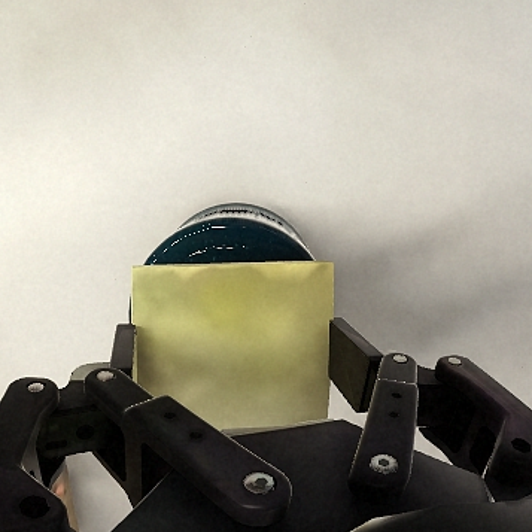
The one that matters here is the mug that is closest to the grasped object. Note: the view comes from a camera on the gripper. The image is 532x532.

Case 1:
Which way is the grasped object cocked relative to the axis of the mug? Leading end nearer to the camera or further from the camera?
further
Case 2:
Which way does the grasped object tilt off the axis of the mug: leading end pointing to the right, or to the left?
left
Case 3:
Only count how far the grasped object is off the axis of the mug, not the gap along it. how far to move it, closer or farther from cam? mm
closer, 5.9 mm
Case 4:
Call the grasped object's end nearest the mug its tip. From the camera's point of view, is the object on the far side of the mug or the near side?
The far side
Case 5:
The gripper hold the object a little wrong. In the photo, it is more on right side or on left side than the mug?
Right side
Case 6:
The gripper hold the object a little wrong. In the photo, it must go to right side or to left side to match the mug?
Left side
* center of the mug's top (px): [228, 324]
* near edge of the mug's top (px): [243, 221]
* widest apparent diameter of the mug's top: 201 px
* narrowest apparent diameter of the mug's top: 192 px
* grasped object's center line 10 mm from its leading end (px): [233, 367]
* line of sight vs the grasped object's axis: 15 degrees
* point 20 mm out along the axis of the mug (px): [226, 339]
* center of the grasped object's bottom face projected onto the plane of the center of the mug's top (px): [233, 337]
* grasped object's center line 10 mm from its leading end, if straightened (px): [227, 372]
